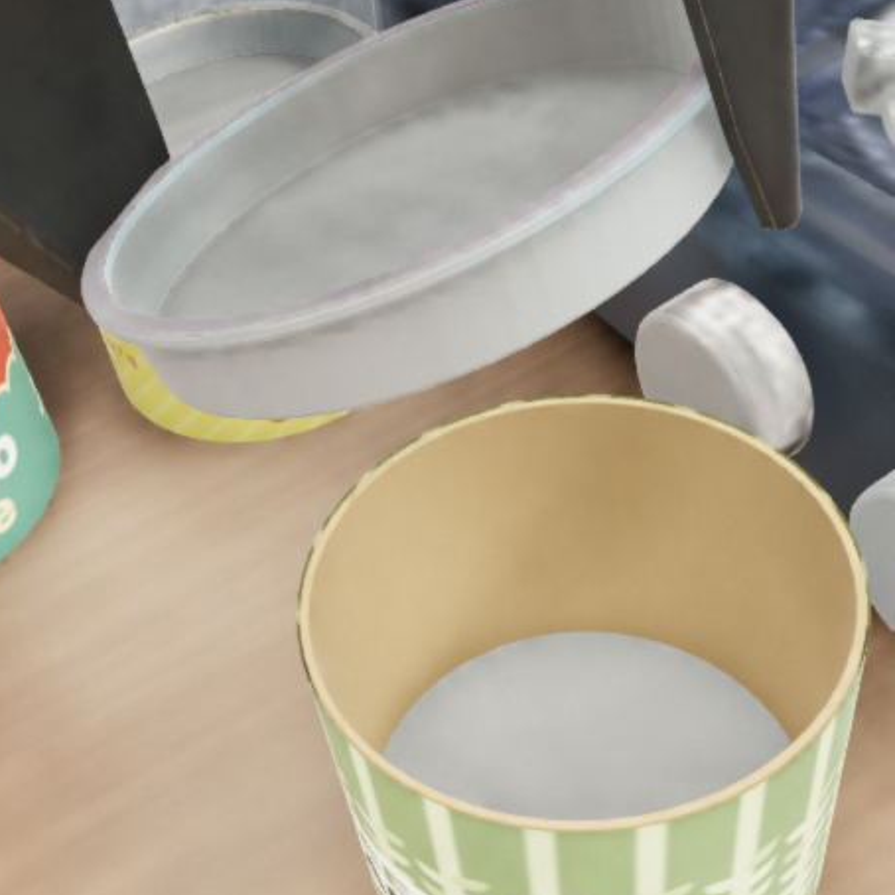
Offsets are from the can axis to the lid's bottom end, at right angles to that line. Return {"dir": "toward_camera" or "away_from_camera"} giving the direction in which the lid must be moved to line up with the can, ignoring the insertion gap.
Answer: {"dir": "toward_camera"}
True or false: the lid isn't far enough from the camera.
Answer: False
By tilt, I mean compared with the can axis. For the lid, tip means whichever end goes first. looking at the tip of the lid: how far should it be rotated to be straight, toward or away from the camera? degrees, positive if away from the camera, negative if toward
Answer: +12°
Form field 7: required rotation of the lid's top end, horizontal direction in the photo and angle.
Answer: Right, 14°
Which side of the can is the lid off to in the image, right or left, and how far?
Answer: Left, 11 mm
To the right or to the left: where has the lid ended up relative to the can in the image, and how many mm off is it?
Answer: To the left, 11 mm
